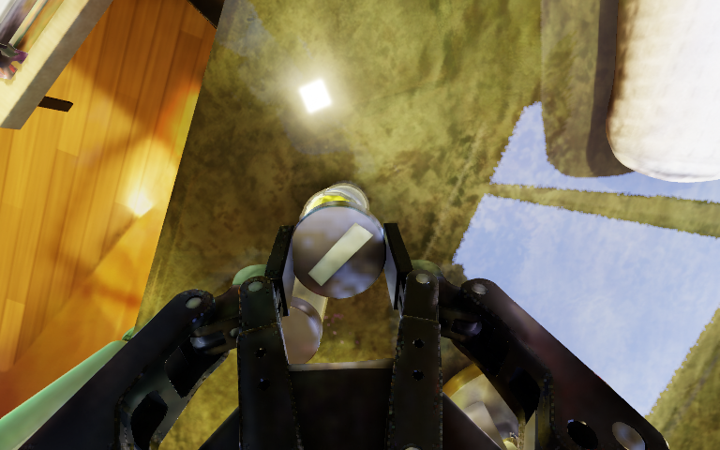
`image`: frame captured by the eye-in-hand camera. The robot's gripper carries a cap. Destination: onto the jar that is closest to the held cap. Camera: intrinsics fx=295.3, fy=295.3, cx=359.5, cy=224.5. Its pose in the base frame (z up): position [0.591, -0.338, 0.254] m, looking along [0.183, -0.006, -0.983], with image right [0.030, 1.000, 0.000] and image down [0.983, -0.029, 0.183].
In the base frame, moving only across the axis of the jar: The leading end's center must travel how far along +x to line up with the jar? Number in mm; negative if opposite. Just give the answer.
-4.5
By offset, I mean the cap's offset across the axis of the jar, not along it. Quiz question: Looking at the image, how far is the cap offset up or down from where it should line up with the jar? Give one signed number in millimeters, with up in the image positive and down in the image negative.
-4.3 mm
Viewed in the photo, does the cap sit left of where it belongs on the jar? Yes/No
No
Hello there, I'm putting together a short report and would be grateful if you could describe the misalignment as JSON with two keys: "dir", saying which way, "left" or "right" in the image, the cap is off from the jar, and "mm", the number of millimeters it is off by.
{"dir": "right", "mm": 6.8}
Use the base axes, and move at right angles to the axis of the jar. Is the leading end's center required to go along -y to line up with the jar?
Yes
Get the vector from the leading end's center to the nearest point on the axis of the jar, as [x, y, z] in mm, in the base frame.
[-4.5, -6.7, 0.0]
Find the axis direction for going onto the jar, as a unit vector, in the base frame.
[0.00, 0.00, -1.00]
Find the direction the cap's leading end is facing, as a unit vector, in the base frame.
[-0.02, -0.03, -1.00]
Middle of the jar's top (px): (331, 225)
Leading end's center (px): (339, 245)
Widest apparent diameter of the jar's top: 66 px
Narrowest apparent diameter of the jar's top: 63 px
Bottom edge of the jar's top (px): (332, 257)
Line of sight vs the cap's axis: 16 degrees
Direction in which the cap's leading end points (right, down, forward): [-0.03, -0.20, 0.98]
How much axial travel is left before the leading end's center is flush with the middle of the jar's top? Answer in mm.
Unclear from nearly end-on: about 23 to 42 mm. A side view would settle it.
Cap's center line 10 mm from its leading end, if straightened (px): (338, 251)
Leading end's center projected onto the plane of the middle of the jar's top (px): (343, 232)
